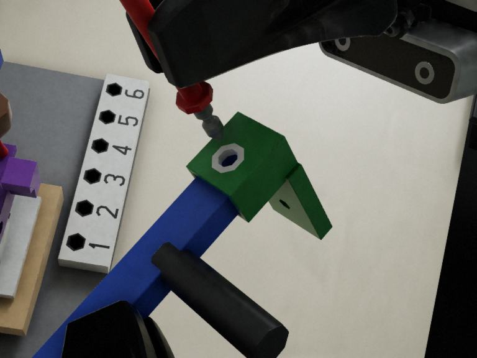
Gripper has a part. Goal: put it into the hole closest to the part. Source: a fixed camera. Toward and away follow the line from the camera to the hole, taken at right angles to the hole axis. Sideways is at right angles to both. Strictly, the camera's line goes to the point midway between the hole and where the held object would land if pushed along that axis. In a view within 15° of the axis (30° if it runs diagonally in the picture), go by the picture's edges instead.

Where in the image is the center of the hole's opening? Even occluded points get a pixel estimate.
(227, 158)
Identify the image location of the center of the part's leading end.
(219, 136)
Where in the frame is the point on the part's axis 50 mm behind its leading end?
(148, 23)
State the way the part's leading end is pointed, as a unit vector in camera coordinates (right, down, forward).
[0.36, 0.56, 0.75]
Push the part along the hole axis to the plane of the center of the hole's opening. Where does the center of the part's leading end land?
(223, 142)
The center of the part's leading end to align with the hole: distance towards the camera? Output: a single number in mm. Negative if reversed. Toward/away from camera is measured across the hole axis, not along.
7
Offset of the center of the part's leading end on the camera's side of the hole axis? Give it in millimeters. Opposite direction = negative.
-7
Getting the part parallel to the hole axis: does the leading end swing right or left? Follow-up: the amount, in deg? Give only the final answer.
0°
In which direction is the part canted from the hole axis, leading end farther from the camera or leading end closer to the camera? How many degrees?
farther, 1°
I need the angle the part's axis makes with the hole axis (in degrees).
1°
